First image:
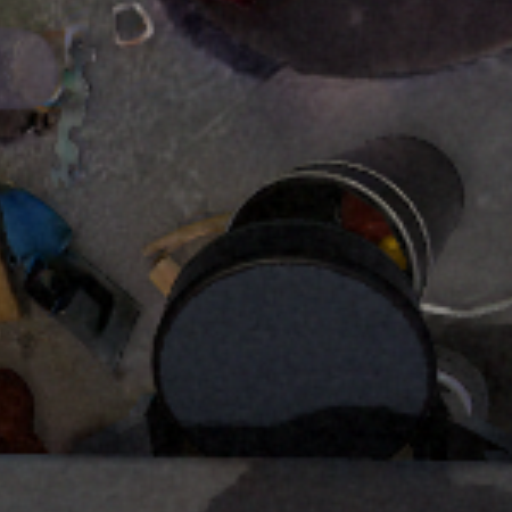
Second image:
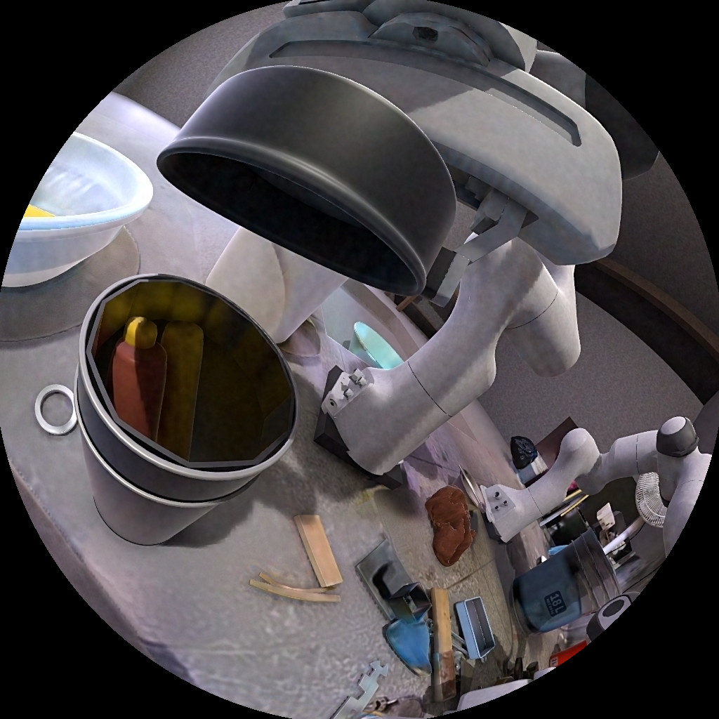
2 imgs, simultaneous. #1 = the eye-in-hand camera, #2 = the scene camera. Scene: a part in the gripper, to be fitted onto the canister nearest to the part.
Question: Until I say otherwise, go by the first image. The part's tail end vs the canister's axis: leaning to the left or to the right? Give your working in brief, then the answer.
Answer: Leading end at [288, 337]
20 mm back along its center line: [288, 375]
If it were straight, that would be at [264, 363]
The difference has a component of 23.1 px to the right
At about 3.33 px/mm, that's 23.1 / 3.33 = 6.9 mm
Its tail end leans asin(6.9 / 20) = 20° that way, so its leading end points to the left
Answer: Right

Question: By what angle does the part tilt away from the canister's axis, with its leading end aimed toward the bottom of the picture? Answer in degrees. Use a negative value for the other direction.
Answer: -7

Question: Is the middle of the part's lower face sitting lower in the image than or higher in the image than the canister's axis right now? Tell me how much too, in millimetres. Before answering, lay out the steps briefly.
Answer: Leading end at [288, 337], canister at [309, 273]
Gap along the axis ≈ 42.3 mm
Pushed straight on, it lands at [326, 295]
Its miss has a component of 19.5 px toward the bottom of the picture
Scale that way ≈ 2.41 px/mm
Offset = 19.5 / 2.41 = 8.1 mm
Answer: Lower, 8.1 mm
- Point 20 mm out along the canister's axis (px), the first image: [291, 288]
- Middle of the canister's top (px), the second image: [204, 352]
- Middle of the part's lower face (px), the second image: [285, 231]
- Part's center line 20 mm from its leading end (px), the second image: [319, 176]
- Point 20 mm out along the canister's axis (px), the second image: [234, 304]
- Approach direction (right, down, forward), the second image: [-0.71, 0.64, 0.31]
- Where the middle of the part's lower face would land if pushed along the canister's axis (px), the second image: [211, 332]
